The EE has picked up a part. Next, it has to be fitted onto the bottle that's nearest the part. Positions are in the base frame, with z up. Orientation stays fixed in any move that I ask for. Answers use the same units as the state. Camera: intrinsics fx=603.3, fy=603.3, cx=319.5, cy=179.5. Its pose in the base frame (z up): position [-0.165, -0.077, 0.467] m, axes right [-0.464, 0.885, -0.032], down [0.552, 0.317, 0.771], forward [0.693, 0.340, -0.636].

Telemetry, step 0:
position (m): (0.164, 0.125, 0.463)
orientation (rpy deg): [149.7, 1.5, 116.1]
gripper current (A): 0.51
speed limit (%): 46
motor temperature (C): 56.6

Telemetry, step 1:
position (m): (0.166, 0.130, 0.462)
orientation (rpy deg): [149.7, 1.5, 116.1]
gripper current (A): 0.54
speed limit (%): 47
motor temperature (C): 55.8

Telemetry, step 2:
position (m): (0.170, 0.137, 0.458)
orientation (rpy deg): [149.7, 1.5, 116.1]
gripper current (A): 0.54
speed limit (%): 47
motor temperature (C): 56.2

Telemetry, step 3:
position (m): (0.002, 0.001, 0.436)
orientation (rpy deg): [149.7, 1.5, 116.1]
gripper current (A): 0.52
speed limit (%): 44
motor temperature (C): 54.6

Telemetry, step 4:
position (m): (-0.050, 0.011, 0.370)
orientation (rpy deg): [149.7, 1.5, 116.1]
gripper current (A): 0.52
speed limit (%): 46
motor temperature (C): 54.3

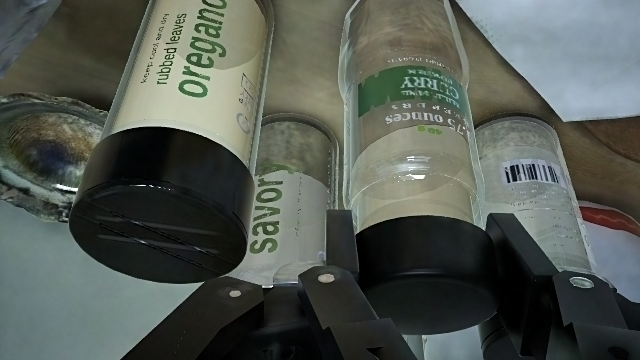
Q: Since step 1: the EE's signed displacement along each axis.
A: (-0.216, -0.119, -0.092)

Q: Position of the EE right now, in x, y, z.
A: (-0.050, 0.011, 0.370)

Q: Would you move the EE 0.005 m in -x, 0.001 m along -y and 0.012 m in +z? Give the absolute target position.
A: (-0.055, 0.010, 0.382)

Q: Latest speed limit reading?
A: 46%
